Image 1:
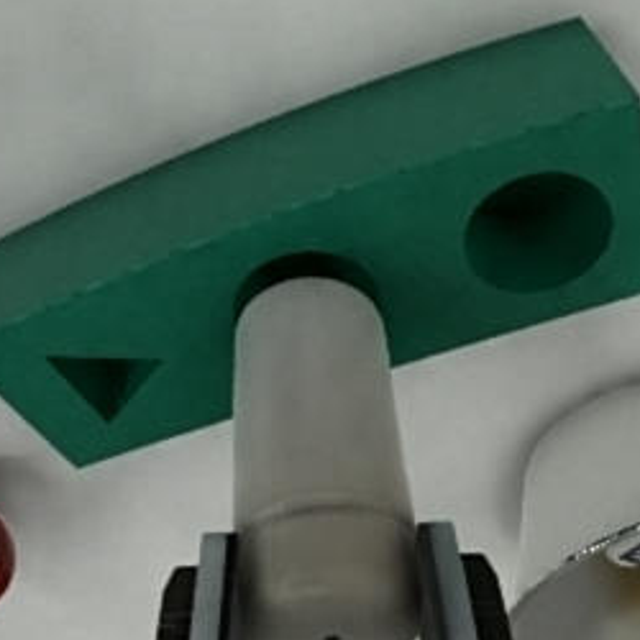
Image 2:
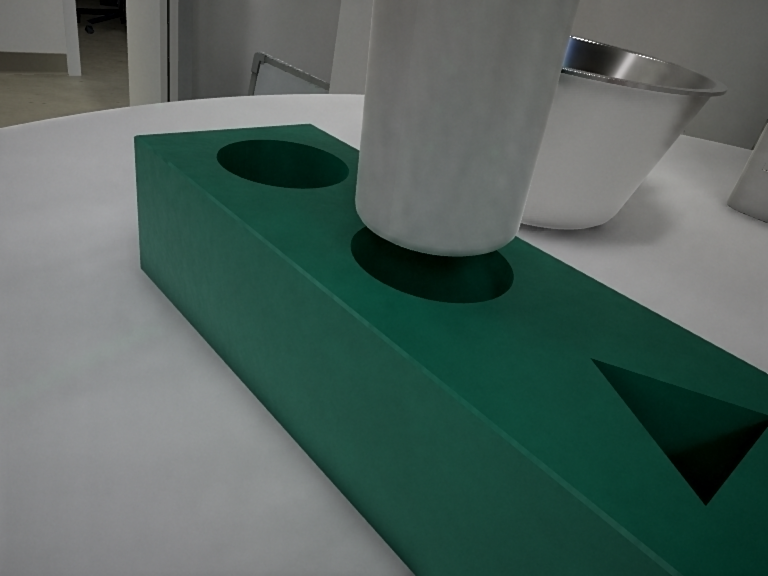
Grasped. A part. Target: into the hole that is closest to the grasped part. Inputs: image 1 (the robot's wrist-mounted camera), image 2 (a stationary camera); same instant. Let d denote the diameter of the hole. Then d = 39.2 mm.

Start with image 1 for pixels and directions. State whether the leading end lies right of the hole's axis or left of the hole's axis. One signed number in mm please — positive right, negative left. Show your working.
Leading end at [309, 331], hole at [307, 309]
Gap along the axis ≈ 9.8 mm
Pushed straight in, it lands at [307, 304]
Its miss has a component of 0.2 px left
Scale that way ≈ 3.85 px/mm
Offset = 0.2 / 3.85 = 0.1 mm
Answer: -0.1
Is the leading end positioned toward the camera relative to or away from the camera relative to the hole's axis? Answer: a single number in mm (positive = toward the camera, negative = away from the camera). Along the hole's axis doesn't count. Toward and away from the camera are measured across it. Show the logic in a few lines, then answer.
Image 1: leading end at [309, 331], hole at [307, 309]
Image 2: leading end at [435, 219], hole at [432, 256]
Let g be the gap along the axis, d the offset away from image 1's camera, and s the offset to the right in image 1
s ≈ -0.1 mm
In image 1 it looks 5.5 mm out along the axis: 0.69 g + 0.73 d = 5.5
In image 2 it looks -1.4 mm across the axis (right is positive): 0.83 d - 0.55 s = -1.4
Solving: g = 9.8 mm, d = -1.8 mm
Answer: 1.8
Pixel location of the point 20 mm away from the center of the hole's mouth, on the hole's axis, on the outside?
[312, 365]
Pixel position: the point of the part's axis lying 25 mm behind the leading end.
[314, 402]
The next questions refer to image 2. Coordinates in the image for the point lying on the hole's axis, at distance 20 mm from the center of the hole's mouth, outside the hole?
[452, 177]
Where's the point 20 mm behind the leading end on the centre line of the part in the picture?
[450, 133]
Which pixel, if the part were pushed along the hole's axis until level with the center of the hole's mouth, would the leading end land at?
[426, 257]
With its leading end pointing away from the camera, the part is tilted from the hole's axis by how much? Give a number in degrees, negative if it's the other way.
3
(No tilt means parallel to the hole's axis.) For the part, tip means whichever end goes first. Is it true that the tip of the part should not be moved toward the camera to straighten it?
No
